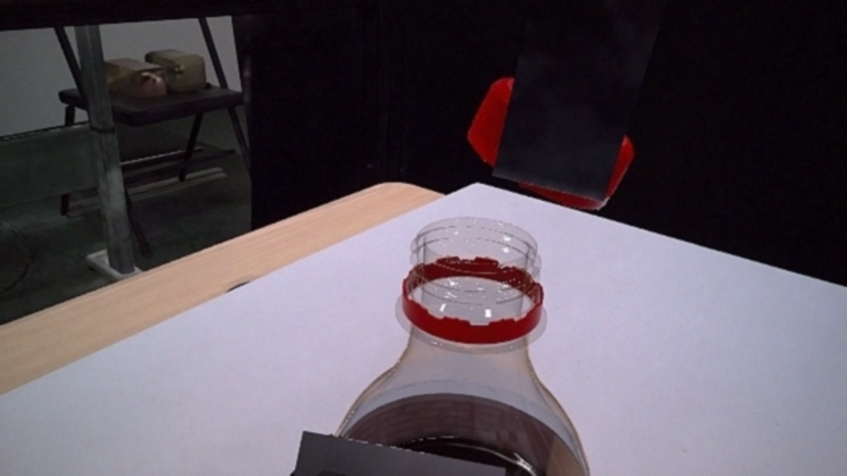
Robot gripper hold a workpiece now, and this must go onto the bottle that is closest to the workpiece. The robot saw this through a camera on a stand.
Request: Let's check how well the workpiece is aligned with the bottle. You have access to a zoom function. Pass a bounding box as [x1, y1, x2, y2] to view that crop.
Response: [330, 0, 760, 430]
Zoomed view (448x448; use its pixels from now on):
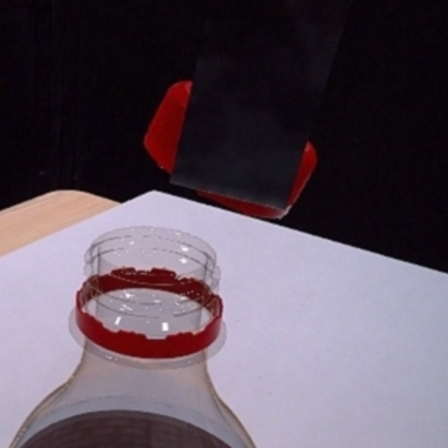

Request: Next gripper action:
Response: Swing the workpiece's upper end 21° left, pivoting on its lower end. Shift the workpiece 10 mm left. Then push it straight on.

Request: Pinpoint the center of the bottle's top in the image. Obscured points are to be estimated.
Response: x=153, y=250

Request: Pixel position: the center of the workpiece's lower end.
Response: x=215, y=175

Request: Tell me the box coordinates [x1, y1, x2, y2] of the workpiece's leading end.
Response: [143, 134, 286, 220]

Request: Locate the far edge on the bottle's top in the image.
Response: x=157, y=226

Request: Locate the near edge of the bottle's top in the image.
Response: x=148, y=278

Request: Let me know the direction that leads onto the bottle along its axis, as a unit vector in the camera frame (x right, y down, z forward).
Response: [-0.04, 0.91, 0.41]

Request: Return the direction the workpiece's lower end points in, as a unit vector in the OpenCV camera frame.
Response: [-0.40, 0.80, 0.44]

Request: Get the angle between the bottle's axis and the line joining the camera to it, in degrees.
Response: 66

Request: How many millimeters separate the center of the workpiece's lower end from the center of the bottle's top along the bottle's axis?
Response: 17 mm

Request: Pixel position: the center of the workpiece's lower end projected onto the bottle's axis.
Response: x=159, y=169
